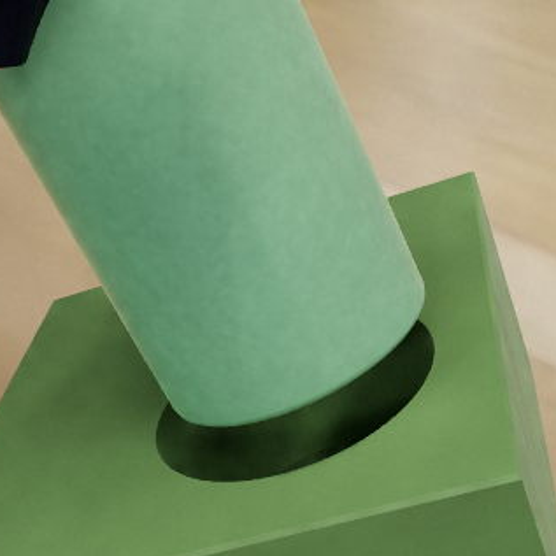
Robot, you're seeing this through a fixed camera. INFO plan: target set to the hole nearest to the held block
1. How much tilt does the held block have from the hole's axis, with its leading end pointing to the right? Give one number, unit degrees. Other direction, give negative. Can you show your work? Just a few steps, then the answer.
Leading end at (298, 345)
30 mm back along its center line: (194, 144)
If it were straight, that would be at (212, 139)
The difference has a component of 18.7 px to the left
At about 8.26 px/mm, that's 18.7 / 8.26 = 2.3 mm
Its rear end leans asin(2.3 / 30) = 4° that way, so its leading end points to the right
Answer: 4
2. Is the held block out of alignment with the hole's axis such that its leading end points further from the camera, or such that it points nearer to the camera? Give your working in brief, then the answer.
Leading end at (298, 345)
30 mm back along its center line: (194, 144)
If it were straight, that would be at (212, 139)
The difference has a component of 3.7 px further from the camera
At about 2.3 px/mm, that's 3.7 / 2.3 = 1.6 mm
Its rear end leans asin(1.6 / 30) = 3° that way, so its leading end points nearer to the camera
Answer: Nearer
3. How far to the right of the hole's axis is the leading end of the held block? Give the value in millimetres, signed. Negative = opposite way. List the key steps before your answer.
Leading end at (298, 345), hole at (291, 387)
Gap along the axis ≈ 5.0 mm
Pushed straight in, it lands at (310, 376)
Its miss has a component of 21.7 px to the right
Scale that way ≈ 7.36 px/mm
Offset = 21.7 / 7.36 = 2.9 mm
Answer: 2.9
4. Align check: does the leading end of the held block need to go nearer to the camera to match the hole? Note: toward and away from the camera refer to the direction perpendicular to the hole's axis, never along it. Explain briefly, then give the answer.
Leading end at (298, 345), hole at (291, 387)
Gap along the axis ≈ 5.0 mm
Pushed straight in, it lands at (310, 376)
Its miss has a component of 2.8 px further from the camera
Scale that way ≈ 3.5 px/mm
Offset = 2.8 / 3.5 = 0.8 mm
Answer: Yes
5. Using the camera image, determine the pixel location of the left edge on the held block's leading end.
(174, 408)
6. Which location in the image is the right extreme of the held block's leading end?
(422, 282)
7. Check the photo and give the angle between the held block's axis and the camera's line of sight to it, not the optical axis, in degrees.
66°
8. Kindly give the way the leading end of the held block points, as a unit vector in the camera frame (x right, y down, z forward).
[0.42, 0.79, 0.46]
